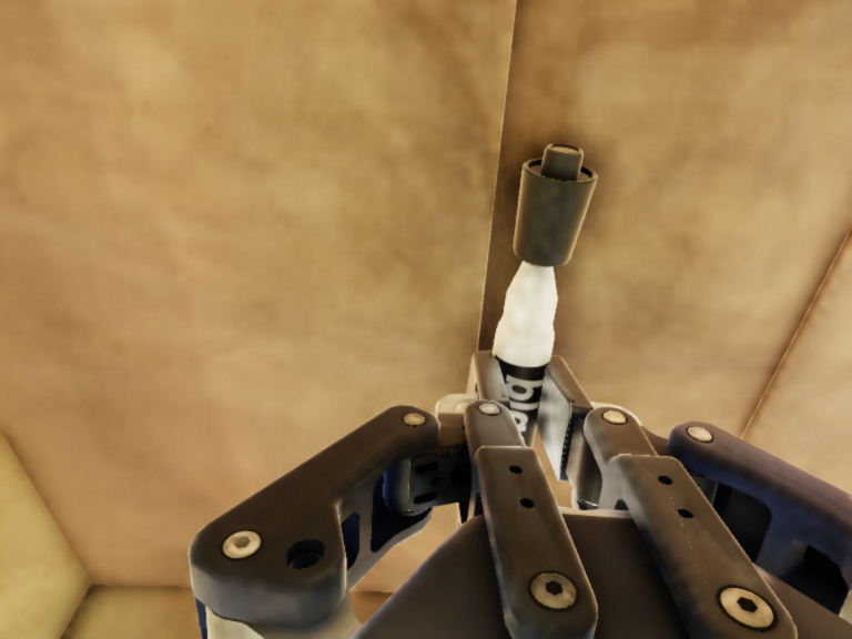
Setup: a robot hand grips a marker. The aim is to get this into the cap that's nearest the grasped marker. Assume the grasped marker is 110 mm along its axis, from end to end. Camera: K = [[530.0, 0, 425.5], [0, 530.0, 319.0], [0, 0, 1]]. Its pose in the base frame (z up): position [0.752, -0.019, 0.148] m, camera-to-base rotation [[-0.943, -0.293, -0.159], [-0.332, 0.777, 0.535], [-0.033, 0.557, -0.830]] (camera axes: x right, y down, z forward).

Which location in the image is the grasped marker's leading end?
[538, 262]
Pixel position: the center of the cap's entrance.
[541, 252]
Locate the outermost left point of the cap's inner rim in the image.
[514, 247]
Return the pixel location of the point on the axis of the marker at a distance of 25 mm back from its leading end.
[523, 341]
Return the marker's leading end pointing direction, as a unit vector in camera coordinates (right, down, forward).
[0.08, -0.90, -0.44]
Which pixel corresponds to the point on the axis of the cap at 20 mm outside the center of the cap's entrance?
[527, 314]
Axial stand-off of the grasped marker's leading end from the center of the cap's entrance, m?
0.0042 m
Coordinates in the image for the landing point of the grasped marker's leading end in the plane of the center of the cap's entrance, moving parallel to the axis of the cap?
[541, 248]
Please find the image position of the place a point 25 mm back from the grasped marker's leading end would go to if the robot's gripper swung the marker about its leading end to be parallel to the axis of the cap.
[521, 335]
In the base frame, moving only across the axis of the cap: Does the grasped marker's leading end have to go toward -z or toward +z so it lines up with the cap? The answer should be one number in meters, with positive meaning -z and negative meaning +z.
-0.0023
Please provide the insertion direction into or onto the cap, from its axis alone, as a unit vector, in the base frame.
[0.25, -0.97, 0.00]
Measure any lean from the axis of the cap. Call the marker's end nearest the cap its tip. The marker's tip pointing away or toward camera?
away
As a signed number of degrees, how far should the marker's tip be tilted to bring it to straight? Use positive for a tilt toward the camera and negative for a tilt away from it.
+8°
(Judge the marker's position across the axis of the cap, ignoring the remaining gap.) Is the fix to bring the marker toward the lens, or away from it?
Toward the lens, 2.3 mm.
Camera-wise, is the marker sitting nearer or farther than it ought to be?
farther
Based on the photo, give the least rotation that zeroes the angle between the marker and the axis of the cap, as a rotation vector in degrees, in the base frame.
[-8, -2, 0]
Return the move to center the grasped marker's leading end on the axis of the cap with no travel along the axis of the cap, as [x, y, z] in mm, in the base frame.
[0.3, 0.1, 2.3]
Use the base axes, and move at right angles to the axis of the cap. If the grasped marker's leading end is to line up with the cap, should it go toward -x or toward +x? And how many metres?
0.0003 m +x
